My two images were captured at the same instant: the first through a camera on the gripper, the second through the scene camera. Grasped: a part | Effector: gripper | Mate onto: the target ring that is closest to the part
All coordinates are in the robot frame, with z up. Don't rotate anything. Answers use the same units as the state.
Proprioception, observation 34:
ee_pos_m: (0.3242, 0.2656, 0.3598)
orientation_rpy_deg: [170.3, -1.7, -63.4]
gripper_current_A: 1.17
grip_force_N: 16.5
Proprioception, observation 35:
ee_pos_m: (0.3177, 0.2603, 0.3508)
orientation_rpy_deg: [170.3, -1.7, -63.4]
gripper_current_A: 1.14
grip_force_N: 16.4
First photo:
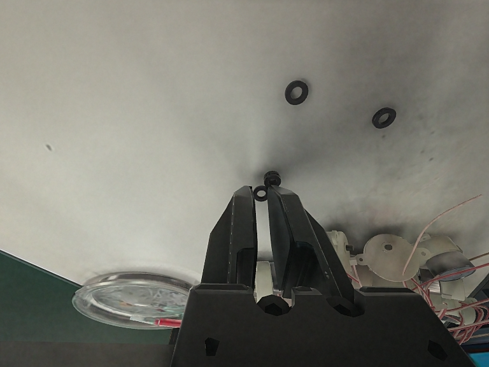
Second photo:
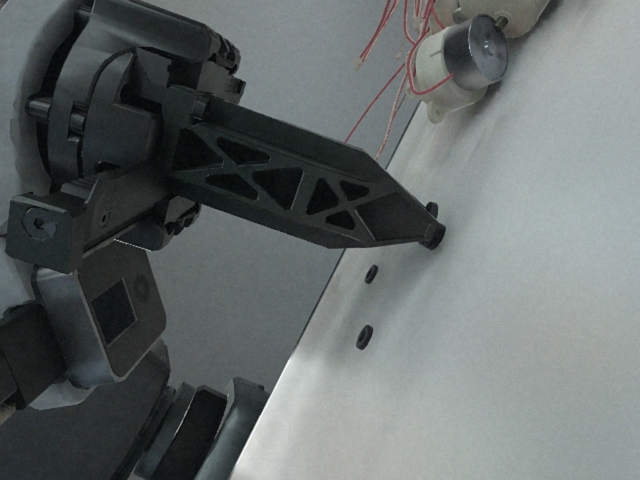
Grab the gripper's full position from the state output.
(0.3177, 0.2603, 0.3508)
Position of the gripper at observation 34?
(0.3242, 0.2656, 0.3598)
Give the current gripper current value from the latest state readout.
1.14 A
